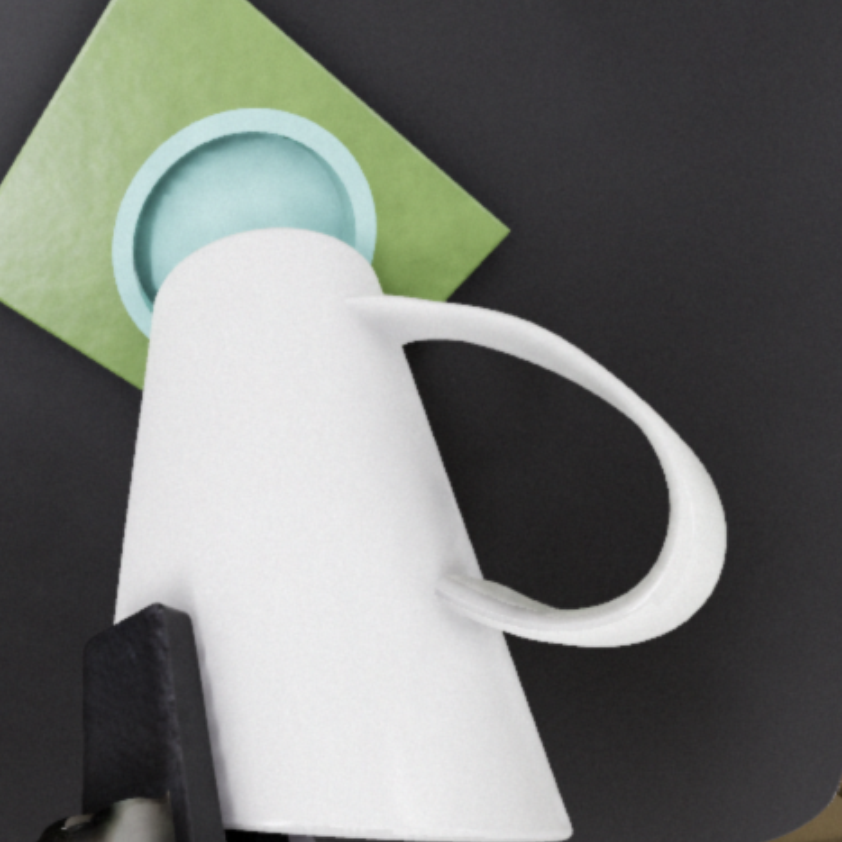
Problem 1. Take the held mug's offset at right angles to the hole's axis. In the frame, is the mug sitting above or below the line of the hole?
Below

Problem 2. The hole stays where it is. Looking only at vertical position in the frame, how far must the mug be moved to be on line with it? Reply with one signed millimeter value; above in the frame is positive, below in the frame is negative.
+14 mm

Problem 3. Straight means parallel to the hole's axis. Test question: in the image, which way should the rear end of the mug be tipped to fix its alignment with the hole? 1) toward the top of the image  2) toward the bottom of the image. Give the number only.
1

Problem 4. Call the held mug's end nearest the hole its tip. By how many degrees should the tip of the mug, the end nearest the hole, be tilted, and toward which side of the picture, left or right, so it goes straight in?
3° to the left

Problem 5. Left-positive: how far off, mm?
-4 mm

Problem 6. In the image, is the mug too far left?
No
